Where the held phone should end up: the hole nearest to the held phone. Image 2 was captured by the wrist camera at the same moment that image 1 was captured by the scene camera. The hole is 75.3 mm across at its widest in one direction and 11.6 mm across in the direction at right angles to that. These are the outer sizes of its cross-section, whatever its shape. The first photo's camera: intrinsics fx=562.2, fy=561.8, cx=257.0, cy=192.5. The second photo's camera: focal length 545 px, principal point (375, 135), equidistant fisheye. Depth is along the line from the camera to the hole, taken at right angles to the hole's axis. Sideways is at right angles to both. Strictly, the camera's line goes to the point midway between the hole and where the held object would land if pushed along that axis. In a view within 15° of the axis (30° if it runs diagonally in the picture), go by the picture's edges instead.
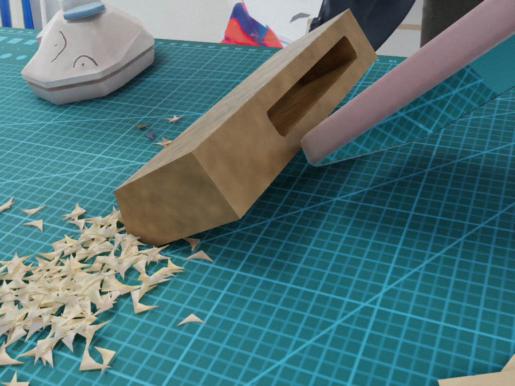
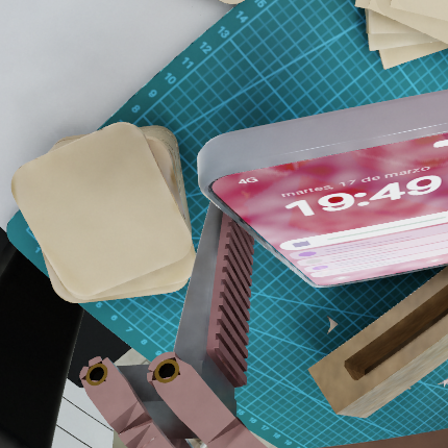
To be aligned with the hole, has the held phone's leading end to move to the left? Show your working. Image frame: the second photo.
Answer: Leading end at (388, 266), hole at (412, 326)
Gap along the axis ≈ 7.5 mm
Pushed straight in, it lands at (391, 271)
Its miss has a component of 19.7 px to the left
Scale that way ≈ 2.05 px/mm
Offset = 19.7 / 2.05 = 9.6 mm
So: no
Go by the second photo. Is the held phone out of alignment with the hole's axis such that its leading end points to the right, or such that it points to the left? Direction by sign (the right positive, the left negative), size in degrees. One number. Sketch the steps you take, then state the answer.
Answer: Leading end at (388, 266)
50 mm back along its center line: (379, 241)
If it were straight, that would be at (356, 228)
The difference has a component of 21.9 px to the right
At about 2.46 px/mm, that's 21.9 / 2.46 = 8.9 mm
Its tail end leans asin(8.9 / 50) = 10° that way, so its leading end points to the left
So: -10
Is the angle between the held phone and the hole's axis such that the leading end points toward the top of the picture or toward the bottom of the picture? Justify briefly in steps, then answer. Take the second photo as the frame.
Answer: Leading end at (388, 266)
50 mm back along its center line: (379, 241)
If it were straight, that would be at (356, 228)
The difference has a component of 13.4 px toward the bottom of the picture
At about 2.36 px/mm, that's 13.4 / 2.36 = 5.7 mm
Its tail end leans asin(5.7 / 50) = 7° that way, so its leading end points toward the top of the picture
So: up
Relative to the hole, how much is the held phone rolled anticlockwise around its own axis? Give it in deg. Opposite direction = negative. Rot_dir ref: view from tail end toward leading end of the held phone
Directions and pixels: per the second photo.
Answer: -26
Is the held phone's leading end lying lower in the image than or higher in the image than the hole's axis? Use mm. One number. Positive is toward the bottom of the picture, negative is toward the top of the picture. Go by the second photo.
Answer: -28.3
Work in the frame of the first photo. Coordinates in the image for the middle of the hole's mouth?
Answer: (317, 81)
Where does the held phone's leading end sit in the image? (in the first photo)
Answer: (361, 143)
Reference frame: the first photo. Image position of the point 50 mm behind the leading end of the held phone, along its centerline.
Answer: (460, 79)
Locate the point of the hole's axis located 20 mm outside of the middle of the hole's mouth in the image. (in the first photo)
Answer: (356, 61)
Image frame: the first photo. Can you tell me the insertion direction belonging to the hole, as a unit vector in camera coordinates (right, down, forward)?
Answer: [-0.67, 0.25, 0.70]
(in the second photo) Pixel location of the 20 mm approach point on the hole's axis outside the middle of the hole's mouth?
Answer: (402, 317)
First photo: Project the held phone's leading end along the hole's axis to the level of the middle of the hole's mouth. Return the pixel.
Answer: (346, 149)
